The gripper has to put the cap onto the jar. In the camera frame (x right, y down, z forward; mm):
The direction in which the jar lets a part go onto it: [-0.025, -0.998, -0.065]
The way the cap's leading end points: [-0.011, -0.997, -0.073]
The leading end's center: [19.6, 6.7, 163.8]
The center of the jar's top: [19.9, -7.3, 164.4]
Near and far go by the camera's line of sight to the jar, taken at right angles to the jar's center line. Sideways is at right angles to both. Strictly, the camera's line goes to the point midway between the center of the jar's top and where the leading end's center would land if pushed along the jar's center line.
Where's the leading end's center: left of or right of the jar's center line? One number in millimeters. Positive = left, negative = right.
0.5
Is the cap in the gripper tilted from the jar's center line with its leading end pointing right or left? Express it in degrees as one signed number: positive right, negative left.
0.8
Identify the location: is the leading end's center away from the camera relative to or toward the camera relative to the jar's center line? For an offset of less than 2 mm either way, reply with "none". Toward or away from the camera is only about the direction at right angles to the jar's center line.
none
